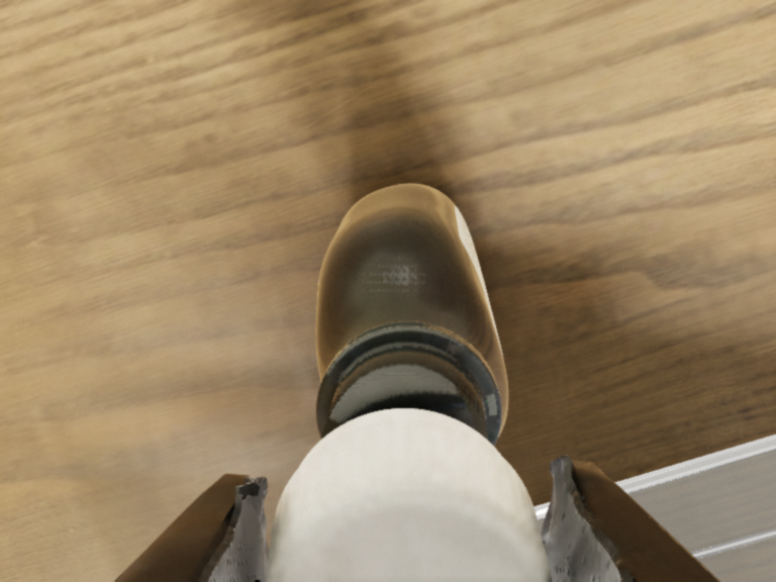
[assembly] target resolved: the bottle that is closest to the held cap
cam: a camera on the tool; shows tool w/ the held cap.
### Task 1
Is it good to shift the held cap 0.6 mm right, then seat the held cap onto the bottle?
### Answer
Not yet. That move goes the wrong way. Swing the held cap's rear end 4 deg left and 3 deg to the far side, pivoting on its leading end. Move the held cap 0.6 mm left. Then guide it straight on.
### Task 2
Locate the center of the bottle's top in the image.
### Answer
(404, 457)
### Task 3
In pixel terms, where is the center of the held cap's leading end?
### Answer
(403, 518)
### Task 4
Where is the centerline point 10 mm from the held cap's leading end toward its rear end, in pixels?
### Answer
(406, 561)
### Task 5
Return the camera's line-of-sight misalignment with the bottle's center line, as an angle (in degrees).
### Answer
26 deg
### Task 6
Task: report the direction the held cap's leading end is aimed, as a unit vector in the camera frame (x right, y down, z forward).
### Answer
[-0.01, -0.21, 0.98]
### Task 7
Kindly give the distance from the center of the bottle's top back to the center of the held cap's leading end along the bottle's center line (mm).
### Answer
15.6 mm
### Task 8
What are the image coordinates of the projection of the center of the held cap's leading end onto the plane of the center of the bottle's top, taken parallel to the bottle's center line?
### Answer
(408, 460)
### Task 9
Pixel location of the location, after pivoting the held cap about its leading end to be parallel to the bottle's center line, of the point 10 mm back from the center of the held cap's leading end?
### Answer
(399, 564)
